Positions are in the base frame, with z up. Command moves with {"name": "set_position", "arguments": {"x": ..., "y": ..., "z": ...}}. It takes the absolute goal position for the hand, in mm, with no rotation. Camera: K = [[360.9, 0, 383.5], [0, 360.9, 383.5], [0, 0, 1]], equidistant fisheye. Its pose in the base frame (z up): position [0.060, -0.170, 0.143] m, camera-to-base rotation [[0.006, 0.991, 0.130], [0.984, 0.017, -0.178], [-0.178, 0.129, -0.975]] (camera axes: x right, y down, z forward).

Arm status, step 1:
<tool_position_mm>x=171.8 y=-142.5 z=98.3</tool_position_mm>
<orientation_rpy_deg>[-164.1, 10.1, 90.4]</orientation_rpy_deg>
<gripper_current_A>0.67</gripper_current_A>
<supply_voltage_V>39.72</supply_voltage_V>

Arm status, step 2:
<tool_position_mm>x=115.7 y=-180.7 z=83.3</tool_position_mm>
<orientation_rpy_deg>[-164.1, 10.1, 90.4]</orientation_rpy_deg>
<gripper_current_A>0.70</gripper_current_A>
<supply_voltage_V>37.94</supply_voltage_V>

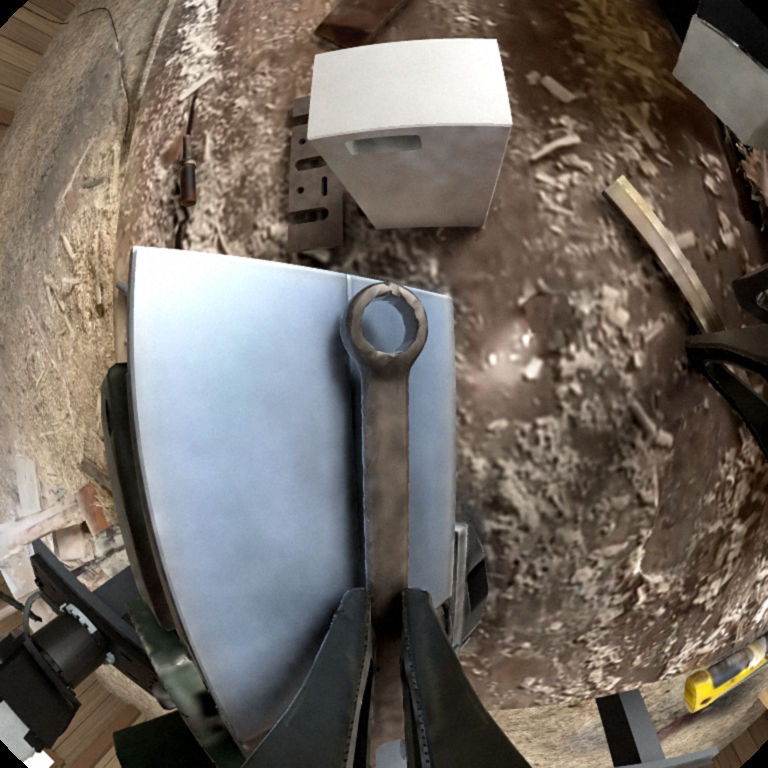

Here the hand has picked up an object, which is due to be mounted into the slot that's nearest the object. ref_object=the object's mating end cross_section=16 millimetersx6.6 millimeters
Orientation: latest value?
[-164.1, 10.1, 90.4]

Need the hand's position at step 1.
x=171.8 y=-142.5 z=98.3

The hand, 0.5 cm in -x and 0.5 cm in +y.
{"name": "set_position", "arguments": {"x": 110.7, "y": -175.7, "z": 83.3}}
